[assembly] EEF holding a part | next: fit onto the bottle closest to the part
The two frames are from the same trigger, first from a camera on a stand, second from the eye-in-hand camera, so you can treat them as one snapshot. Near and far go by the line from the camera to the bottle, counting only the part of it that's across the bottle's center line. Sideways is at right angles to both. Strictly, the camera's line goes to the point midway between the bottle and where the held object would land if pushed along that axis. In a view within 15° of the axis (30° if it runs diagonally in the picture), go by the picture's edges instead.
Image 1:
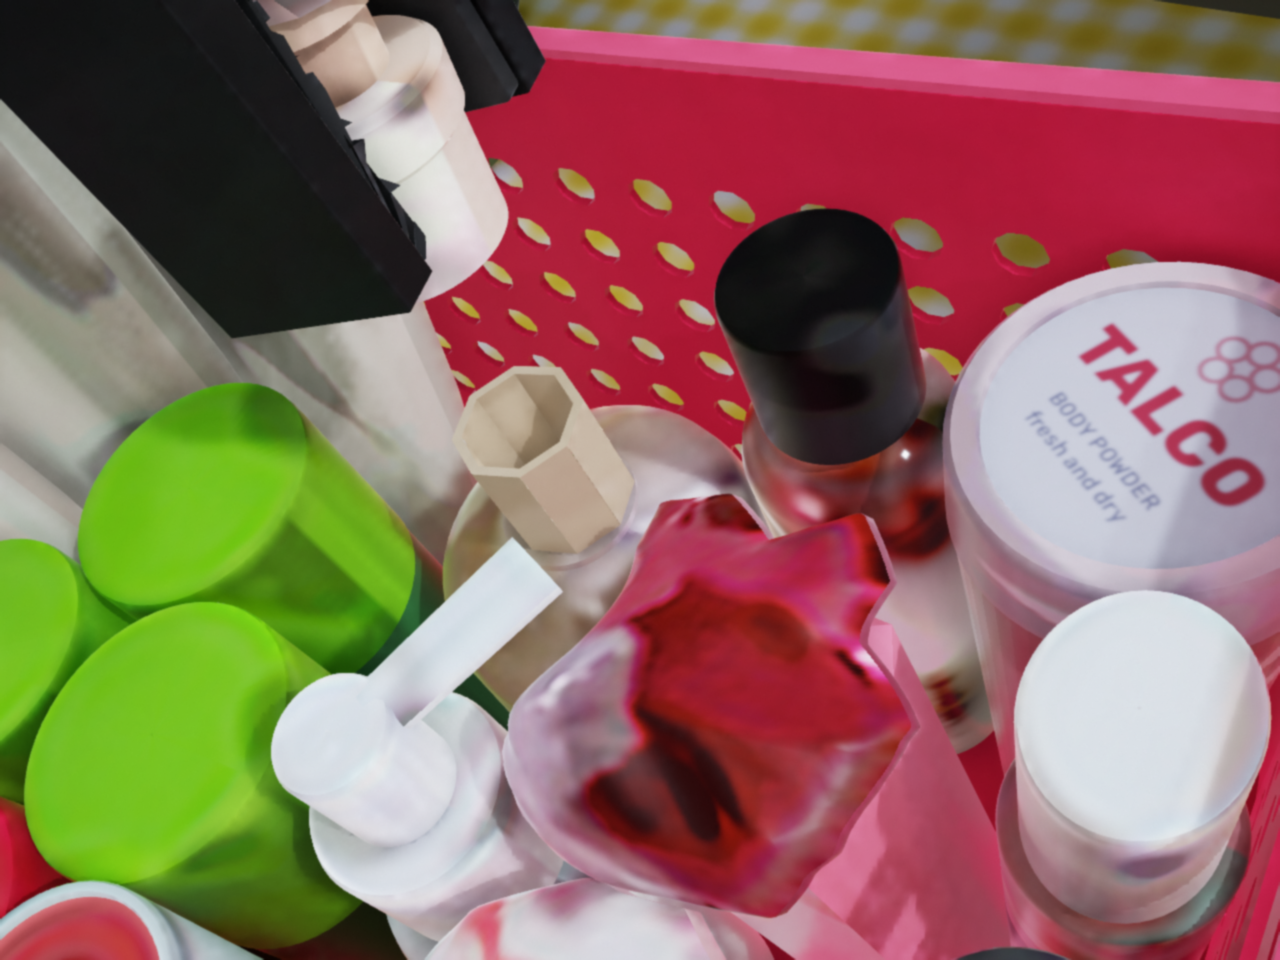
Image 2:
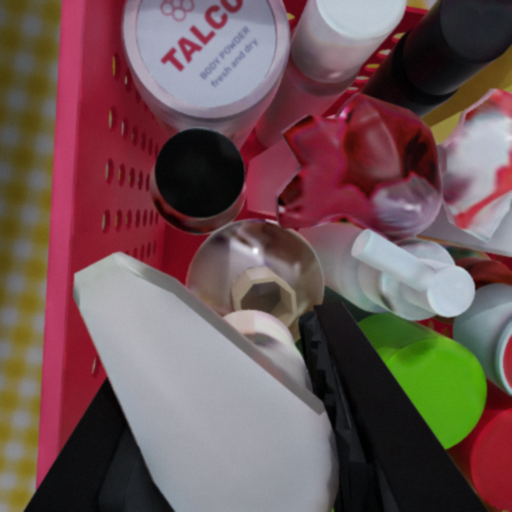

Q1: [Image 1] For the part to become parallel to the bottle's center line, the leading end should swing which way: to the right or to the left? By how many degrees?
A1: 3° right
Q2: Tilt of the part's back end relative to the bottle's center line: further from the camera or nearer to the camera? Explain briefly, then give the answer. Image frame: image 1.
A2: If it were straight, the part would be seen about 52° from end-on
It's seen about 56° from end-on
Its back end leans 56 - 52 = 4° further from the camera, so its leading end points nearer to the camera
=> Further
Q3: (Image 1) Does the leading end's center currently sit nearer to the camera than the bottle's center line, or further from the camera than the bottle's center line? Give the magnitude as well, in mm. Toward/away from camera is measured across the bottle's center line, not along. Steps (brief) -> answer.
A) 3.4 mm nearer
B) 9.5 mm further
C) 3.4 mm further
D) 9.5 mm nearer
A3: Image 1: leading end at (423, 241), bottle at (517, 419)
Image 2: leading end at (248, 356), bottle at (266, 307)
Let g be the gap along the axis, d the offset away from image 1's camera, and s the offset to the right in image 1
s ≈ 3.3 mm
In image 1 it looks 25.7 mm out along the axis: 0.69 g + 0.72 d - 0.01 s = 25.7
In image 2 it looks -10.1 mm across the axis (right is positive): -0.93 d - 0.37 s = -10.1
Solving: g = 27.3 mm, d = 9.5 mm
=> B
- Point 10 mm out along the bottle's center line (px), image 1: (487, 377)
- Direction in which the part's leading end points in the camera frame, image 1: [0.31, 0.60, 0.73]
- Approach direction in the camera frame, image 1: [0.33, 0.53, 0.78]
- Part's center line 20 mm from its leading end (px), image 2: (250, 393)
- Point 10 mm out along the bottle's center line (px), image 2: (271, 315)
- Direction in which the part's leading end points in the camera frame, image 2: [-0.03, -0.13, 0.99]
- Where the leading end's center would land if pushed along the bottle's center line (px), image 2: (239, 325)
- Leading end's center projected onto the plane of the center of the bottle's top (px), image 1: (509, 367)
